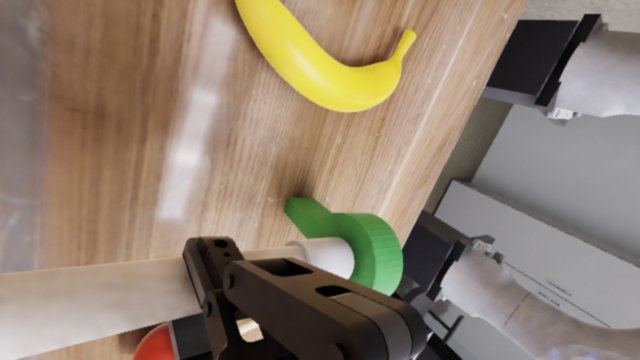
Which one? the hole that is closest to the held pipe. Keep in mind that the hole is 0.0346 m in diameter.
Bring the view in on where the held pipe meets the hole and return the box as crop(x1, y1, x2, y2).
crop(280, 200, 380, 300)
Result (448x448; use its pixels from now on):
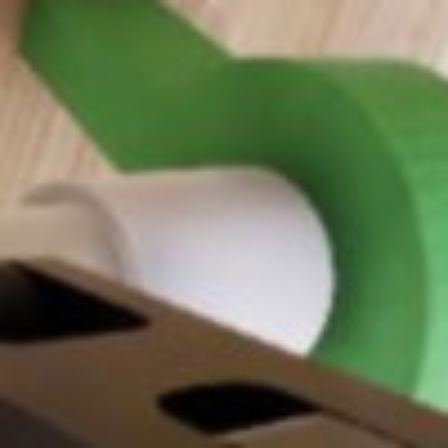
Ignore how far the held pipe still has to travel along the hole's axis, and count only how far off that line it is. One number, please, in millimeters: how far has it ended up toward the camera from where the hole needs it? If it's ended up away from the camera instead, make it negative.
+4.6 mm
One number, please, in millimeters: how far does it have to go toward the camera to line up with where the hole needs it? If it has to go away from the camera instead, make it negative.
-4.6 mm
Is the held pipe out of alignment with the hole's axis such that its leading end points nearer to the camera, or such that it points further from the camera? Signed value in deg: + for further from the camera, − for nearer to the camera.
6
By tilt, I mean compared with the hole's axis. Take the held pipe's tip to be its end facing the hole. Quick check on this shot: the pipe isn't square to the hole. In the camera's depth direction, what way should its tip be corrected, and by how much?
Toward the camera, 6°
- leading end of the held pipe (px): [253, 266]
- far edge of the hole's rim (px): [196, 278]
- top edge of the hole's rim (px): [243, 169]
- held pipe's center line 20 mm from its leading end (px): [173, 280]
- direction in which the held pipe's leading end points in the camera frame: [0.68, 0.10, 0.72]
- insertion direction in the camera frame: [0.75, 0.08, 0.65]
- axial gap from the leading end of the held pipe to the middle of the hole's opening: 5.8 mm
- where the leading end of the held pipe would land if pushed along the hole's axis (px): [277, 263]
